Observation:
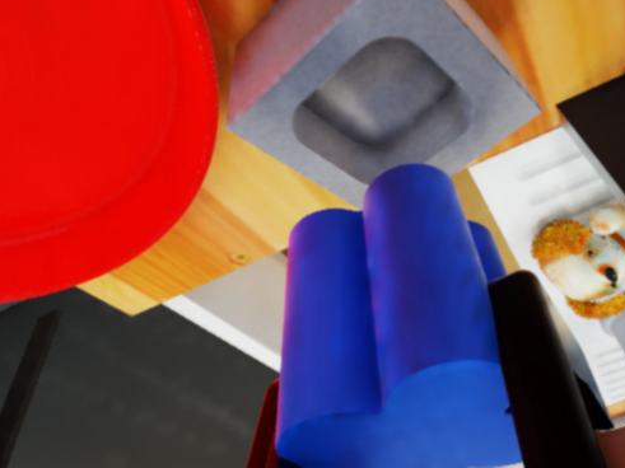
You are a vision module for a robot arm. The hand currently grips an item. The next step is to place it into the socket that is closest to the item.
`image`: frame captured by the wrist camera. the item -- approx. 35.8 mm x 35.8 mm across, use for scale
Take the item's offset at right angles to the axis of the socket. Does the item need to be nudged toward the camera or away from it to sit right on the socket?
Toward it
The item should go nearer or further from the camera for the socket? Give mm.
Nearer, 8.6 mm.
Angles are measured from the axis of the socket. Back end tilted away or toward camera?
toward
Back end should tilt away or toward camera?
away
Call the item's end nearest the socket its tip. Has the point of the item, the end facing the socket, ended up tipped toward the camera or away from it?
Away from it
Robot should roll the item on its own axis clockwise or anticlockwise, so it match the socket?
anticlockwise
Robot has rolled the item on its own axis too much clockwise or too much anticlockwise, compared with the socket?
clockwise
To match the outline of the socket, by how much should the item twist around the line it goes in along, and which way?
Anticlockwise, 10°.
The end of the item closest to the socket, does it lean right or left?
It leans right.
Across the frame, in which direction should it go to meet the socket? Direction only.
right
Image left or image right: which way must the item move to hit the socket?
Image right
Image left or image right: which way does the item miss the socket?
Image left
